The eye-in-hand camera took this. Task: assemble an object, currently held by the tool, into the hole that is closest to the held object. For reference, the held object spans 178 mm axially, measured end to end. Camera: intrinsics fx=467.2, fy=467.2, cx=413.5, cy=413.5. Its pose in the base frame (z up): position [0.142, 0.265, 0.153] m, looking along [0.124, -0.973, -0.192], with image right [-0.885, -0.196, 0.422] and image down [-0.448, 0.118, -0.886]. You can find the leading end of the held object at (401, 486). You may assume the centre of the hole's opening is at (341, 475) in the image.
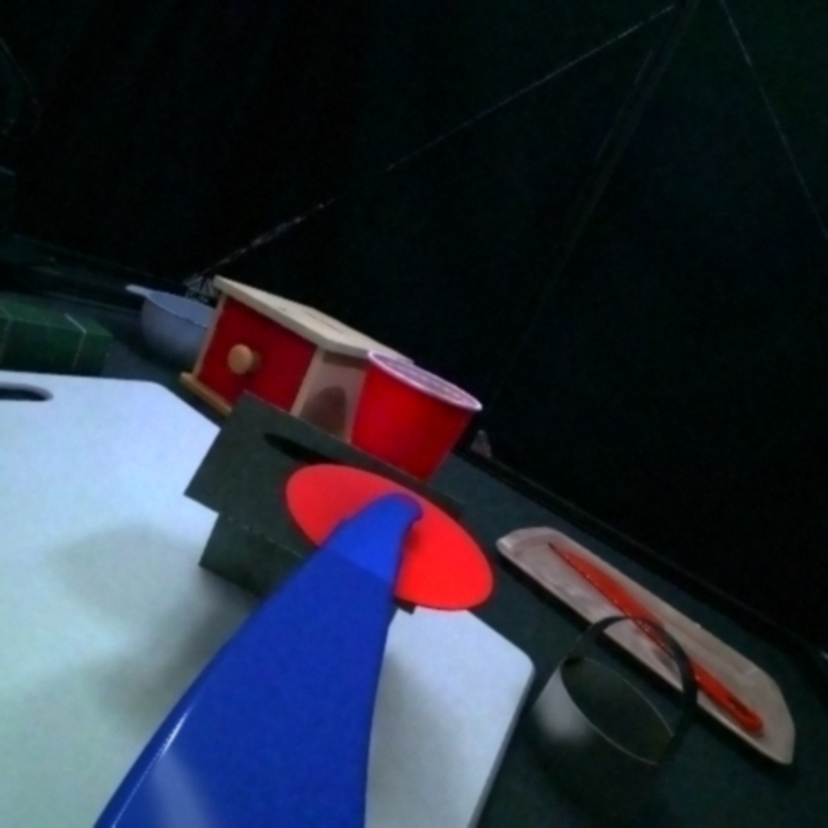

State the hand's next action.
Swing the object's rear end 5° to the right and 20° toward the top of the picture, pivoting on its leading end. Shift the object 21.4 mm to the left and 3.9 mm toward the top of the picture. Then slide it straight in.
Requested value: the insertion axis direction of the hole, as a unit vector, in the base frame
[0.09, -0.94, -0.33]
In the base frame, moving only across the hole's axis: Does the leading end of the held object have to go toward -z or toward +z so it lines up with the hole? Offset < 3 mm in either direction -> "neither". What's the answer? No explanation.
-z
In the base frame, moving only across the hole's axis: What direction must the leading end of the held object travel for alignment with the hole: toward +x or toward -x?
+x
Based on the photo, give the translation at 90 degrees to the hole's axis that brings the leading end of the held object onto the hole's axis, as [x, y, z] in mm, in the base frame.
[20.7, 3.8, -5.5]
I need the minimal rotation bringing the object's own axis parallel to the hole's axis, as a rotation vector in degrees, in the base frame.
[20, 3, -4]
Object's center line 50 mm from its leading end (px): (384, 564)
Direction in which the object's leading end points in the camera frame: [0.05, -0.21, 0.98]
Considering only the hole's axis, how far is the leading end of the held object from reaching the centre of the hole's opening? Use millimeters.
Unclear from nearly end-on: probably 0 to 13 mm. A look from the side would help.
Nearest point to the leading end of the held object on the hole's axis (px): (337, 474)
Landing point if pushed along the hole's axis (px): (401, 486)
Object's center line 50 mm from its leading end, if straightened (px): (402, 489)
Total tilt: 21°
